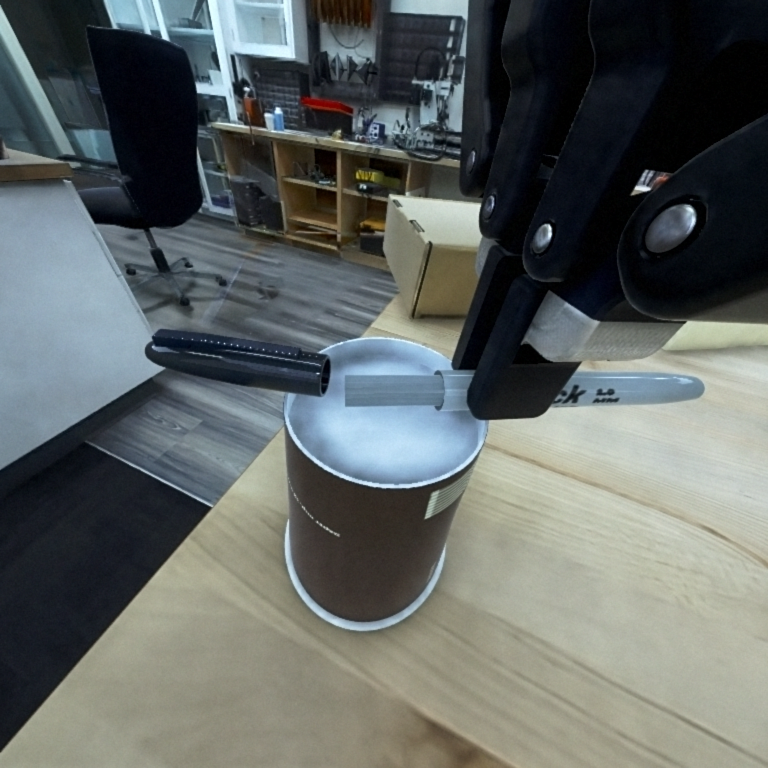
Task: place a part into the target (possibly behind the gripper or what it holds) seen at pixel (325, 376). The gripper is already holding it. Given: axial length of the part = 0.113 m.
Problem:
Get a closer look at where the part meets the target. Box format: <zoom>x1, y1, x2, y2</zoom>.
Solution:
<zoom>270, 290, 460, 480</zoom>
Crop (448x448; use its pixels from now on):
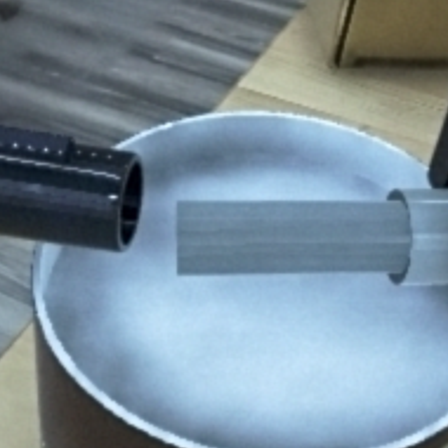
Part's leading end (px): [177, 238]
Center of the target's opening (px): [131, 203]
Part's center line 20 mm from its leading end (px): [342, 237]
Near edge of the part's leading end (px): [176, 238]
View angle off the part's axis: 89°
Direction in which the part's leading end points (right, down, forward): [-0.99, 0.01, -0.12]
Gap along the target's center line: 6.3 mm
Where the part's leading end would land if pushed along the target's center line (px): [124, 230]

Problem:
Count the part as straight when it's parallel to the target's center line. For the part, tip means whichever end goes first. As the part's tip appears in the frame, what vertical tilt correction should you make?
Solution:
Tip tilted up

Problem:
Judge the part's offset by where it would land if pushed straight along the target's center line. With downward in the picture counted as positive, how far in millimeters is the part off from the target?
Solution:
+3.4 mm

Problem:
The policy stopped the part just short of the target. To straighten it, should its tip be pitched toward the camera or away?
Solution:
Its tip should be pitched away from the camera.
